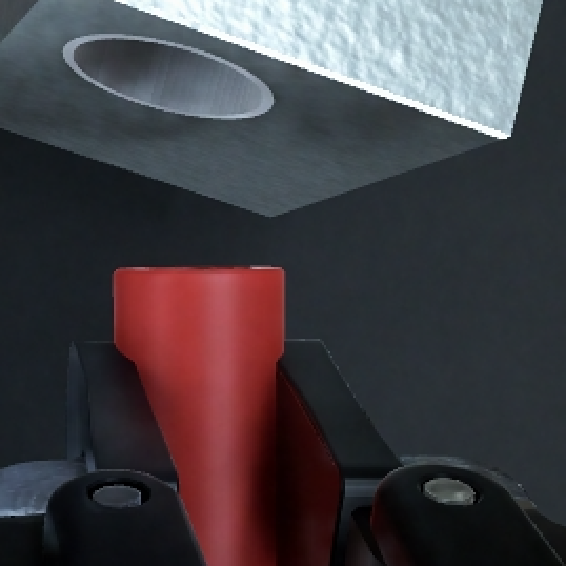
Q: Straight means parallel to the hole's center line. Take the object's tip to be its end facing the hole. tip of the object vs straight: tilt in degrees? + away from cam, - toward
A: -12°
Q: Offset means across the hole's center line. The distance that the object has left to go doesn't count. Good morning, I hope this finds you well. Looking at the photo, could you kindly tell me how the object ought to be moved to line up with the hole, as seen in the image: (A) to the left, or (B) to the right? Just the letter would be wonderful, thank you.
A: A
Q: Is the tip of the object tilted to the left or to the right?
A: The tip is tilted to the left.
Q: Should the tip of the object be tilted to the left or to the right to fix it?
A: The tip should be tilted to the right.
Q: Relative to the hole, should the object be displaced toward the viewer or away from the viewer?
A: Away from the viewer
